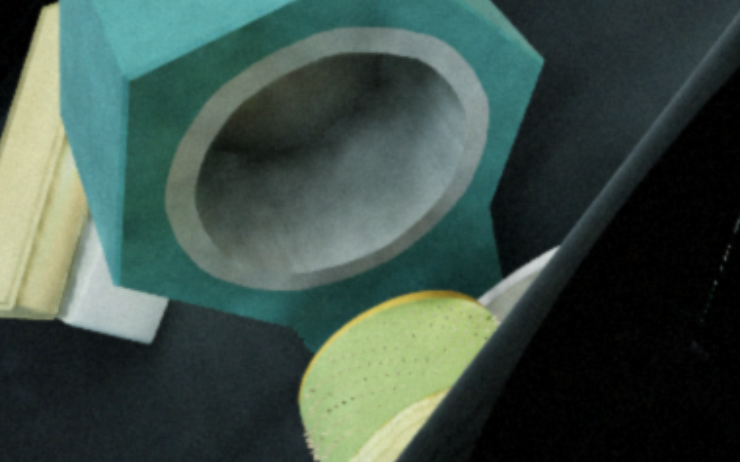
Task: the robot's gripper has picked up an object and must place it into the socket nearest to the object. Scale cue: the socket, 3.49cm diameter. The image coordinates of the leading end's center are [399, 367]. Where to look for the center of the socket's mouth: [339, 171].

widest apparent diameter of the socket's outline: 286 px
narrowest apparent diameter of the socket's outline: 198 px
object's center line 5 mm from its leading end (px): [416, 398]
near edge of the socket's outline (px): [286, 71]
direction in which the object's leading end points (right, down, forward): [-0.44, -0.61, 0.66]
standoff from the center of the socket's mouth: 21.7 mm
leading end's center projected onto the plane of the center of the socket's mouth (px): [331, 241]
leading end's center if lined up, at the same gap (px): [413, 298]
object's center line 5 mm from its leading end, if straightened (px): [417, 400]
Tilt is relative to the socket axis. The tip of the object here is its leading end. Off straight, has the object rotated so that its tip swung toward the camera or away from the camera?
Away from the camera
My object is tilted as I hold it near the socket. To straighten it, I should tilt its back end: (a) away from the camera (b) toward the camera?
a
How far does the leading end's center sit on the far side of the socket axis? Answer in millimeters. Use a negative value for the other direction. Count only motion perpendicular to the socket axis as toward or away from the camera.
11.1
